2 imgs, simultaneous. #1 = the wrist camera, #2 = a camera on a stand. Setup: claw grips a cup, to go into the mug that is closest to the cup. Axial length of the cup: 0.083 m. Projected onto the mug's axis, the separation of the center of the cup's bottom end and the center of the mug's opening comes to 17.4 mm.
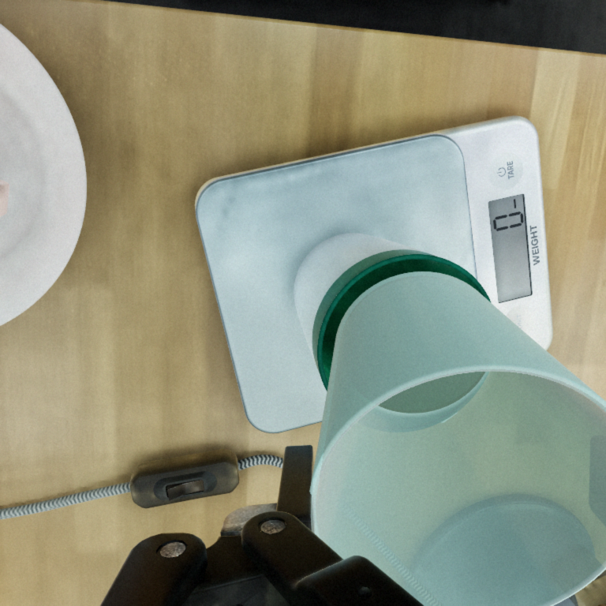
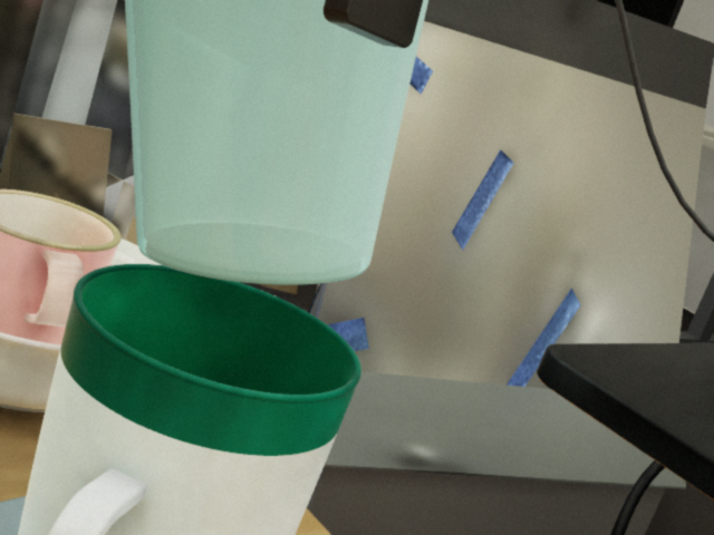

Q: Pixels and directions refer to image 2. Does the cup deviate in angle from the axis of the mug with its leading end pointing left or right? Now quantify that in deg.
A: Right, 13°
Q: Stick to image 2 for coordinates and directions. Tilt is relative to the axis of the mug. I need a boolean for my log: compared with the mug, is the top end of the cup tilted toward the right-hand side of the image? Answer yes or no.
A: no
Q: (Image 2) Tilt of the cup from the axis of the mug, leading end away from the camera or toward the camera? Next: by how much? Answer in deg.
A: Toward, 3°
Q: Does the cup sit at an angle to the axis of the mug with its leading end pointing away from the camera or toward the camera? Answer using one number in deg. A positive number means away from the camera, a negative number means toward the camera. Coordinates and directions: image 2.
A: -3
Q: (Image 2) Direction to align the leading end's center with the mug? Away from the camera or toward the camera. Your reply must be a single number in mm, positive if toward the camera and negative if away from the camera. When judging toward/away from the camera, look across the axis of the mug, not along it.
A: 7.6
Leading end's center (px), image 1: (416, 346)
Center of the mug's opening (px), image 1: (409, 347)
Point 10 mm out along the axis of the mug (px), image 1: (418, 356)
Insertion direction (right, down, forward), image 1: [-0.16, -0.25, 0.95]
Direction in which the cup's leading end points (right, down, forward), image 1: [0.02, -0.39, 0.92]
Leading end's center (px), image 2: (254, 256)
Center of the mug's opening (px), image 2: (222, 324)
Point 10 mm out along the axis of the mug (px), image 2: (233, 288)
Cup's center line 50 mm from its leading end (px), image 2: (270, 57)
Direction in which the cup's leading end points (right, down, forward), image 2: [-0.10, 0.97, 0.23]
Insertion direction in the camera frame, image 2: [-0.32, 0.91, 0.27]
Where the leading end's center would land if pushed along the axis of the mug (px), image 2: (234, 317)
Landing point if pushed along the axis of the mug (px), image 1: (400, 331)
